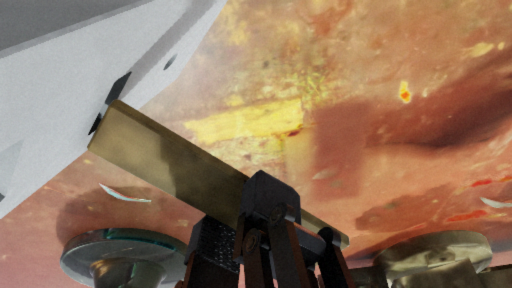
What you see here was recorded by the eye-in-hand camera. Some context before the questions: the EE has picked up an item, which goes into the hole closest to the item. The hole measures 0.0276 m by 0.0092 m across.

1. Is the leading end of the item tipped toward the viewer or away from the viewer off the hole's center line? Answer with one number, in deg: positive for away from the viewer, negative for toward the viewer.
-8
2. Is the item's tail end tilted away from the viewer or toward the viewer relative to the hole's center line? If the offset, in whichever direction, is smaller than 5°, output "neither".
Away
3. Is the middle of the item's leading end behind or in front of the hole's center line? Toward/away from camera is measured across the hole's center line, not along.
In front
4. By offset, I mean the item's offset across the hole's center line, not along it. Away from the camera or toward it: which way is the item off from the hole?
toward
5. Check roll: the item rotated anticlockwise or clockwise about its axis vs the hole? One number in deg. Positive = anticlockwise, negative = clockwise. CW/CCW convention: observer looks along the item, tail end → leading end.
-3
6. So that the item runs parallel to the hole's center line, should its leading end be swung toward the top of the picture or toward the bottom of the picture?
Up
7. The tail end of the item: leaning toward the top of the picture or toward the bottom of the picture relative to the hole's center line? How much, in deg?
8° up
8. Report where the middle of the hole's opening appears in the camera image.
(109, 104)
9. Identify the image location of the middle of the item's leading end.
(99, 124)
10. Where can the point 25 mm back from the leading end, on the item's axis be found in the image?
(170, 164)
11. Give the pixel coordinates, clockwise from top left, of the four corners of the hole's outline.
(114, 81), (133, 69), (104, 123), (86, 137)
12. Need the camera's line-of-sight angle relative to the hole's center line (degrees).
76
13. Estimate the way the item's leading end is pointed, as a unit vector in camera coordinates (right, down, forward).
[-0.81, -0.51, -0.30]
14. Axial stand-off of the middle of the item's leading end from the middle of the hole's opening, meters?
0.003 m
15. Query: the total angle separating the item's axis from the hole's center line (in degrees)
12
